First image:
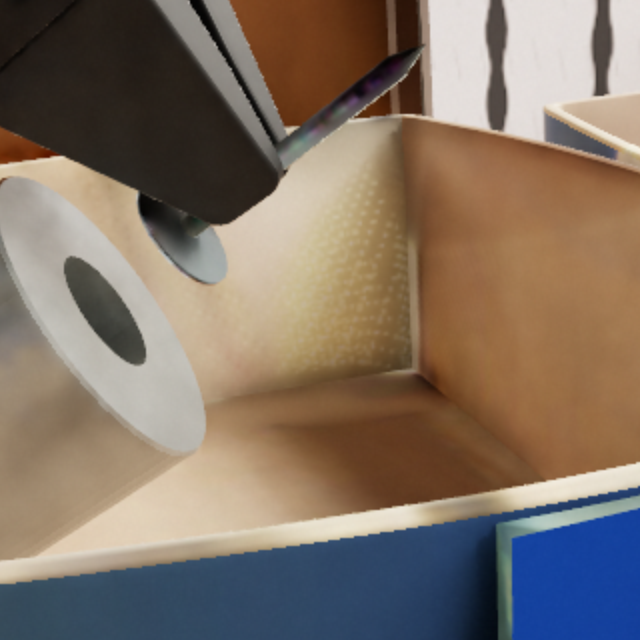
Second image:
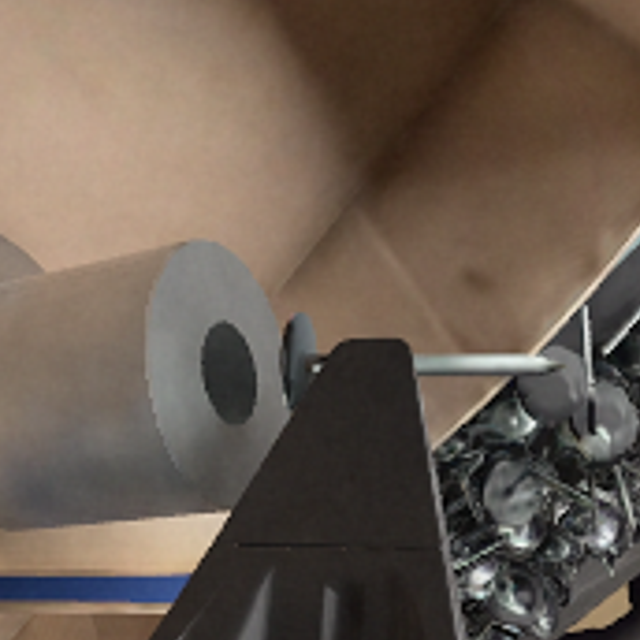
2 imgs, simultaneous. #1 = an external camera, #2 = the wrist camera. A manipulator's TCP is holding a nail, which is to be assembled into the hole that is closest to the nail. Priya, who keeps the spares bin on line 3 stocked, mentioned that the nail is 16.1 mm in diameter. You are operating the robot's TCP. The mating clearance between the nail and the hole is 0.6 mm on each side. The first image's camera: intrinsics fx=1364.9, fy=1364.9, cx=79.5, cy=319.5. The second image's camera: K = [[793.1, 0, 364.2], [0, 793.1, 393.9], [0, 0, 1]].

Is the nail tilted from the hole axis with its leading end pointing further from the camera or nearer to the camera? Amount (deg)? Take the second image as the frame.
8° nearer
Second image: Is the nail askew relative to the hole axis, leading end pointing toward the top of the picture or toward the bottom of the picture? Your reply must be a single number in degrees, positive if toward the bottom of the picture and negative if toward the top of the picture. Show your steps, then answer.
Leading end at (291, 365)
30 mm back along its center line: (492, 365)
If it were straight, that would be at (486, 333)
The difference has a component of 32.8 px toward the bottom of the picture
At about 7.08 px/mm, that's 32.8 / 7.08 = 4.6 mm
Its rear end leans asin(4.6 / 30) = 9° that way, so its leading end points toward the top of the picture
=> -9
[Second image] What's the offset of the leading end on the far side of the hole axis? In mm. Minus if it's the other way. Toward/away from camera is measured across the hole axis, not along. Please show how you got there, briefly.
The second image: leading end at (291, 365), hole at (230, 373)
The first image: leading end at (175, 238), hole at (105, 310)
Let g be the gap along the axis, d the offset away from the second image's camera, and s the offset downward in the second image
s ≈ 0.1 mm
In the second image it looks 9.2 mm out along the axis: 0.87 g + 0.49 d = 9.2
In the first image it looks 12.8 mm out along the axis: 0.95 g - 0.25 d - 0.2 s = 12.8
Solving: g = 12.6 mm, d = -3.5 mm
=> -3.5
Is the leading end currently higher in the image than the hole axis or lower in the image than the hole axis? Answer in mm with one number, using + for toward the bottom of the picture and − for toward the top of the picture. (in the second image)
+0.1
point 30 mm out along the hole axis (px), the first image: (292, 177)
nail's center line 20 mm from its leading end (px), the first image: (290, 147)
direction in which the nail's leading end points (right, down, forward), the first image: [-0.67, 0.53, 0.52]
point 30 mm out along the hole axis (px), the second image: (407, 345)
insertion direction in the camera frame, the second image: [-0.93, 0.13, 0.34]
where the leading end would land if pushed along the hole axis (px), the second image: (219, 376)
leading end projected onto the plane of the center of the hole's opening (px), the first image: (100, 292)
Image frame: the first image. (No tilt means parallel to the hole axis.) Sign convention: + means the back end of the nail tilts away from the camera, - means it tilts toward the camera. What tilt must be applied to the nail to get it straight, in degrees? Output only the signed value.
+12
